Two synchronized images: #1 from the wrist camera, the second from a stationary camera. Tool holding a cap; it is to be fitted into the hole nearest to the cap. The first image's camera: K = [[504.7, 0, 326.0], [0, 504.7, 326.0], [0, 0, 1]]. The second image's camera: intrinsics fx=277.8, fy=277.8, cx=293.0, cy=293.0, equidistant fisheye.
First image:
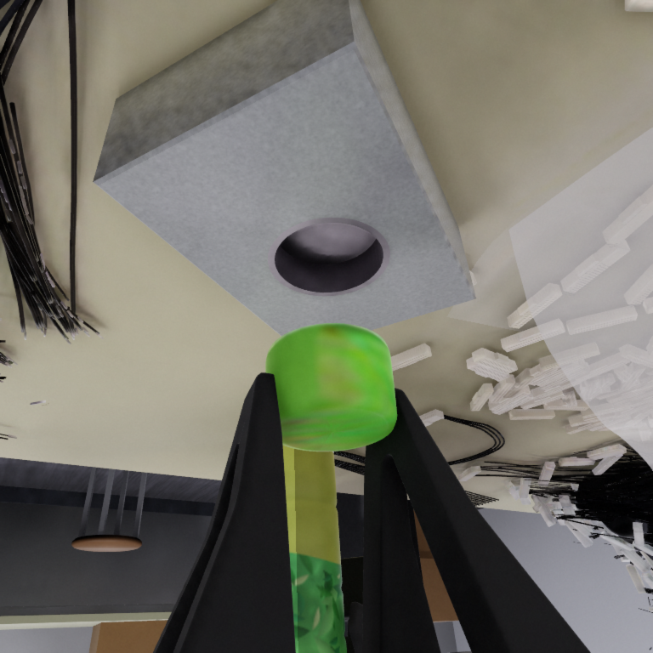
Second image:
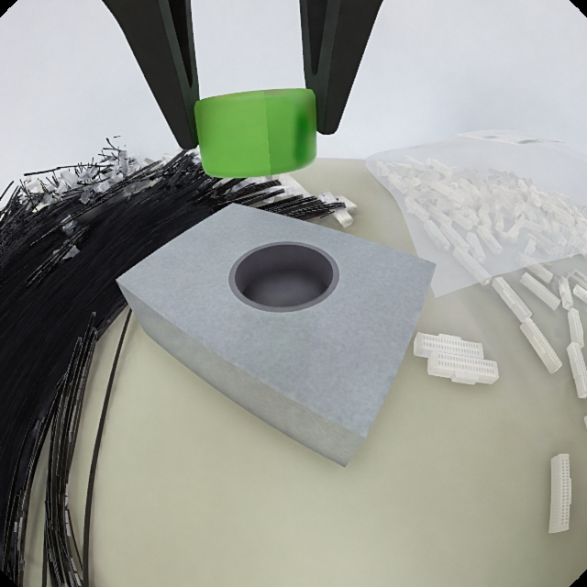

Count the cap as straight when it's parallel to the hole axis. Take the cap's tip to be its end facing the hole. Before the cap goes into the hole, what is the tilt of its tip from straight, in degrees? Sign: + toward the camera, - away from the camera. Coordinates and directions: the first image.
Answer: -2°
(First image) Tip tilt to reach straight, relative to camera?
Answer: 2° toward the camera.
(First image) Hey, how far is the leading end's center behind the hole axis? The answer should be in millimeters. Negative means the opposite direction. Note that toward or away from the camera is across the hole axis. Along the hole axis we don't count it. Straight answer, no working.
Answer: -5.9
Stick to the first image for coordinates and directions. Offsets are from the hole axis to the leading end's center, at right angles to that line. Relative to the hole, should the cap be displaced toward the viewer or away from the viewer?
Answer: Away from the viewer
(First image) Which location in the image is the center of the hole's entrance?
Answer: (329, 260)
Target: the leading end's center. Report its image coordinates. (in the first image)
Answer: (327, 356)
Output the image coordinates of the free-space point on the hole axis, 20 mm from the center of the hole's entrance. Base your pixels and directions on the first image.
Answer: (332, 318)
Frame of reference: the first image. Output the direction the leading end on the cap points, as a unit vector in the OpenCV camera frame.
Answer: [-0.05, -0.83, 0.55]
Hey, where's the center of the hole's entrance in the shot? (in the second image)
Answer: (283, 271)
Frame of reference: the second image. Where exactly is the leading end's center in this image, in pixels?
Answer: (259, 161)
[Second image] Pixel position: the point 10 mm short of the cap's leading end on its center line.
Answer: (256, 125)
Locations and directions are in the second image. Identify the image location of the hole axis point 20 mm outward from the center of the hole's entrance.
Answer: (279, 214)
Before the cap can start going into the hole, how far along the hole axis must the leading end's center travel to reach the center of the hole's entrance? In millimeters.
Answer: 34.6 mm
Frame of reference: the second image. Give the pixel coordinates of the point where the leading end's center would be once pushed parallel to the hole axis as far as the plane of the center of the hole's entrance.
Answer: (269, 264)
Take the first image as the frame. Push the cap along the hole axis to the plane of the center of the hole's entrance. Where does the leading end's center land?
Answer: (321, 247)
